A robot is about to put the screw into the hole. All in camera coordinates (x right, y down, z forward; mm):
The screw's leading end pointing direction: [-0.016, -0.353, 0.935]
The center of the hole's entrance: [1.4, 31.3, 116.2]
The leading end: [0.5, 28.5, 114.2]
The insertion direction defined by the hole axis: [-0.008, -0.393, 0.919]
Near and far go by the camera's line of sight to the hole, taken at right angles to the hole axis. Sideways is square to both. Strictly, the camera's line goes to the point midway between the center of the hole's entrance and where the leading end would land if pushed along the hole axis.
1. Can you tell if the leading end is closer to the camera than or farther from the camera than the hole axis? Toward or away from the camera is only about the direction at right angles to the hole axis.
closer

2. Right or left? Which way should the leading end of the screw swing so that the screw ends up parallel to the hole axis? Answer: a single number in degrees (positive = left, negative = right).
-1

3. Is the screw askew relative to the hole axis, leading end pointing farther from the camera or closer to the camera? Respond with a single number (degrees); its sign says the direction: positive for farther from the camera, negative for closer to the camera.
+2

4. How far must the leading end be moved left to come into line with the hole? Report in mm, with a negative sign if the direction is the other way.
-1
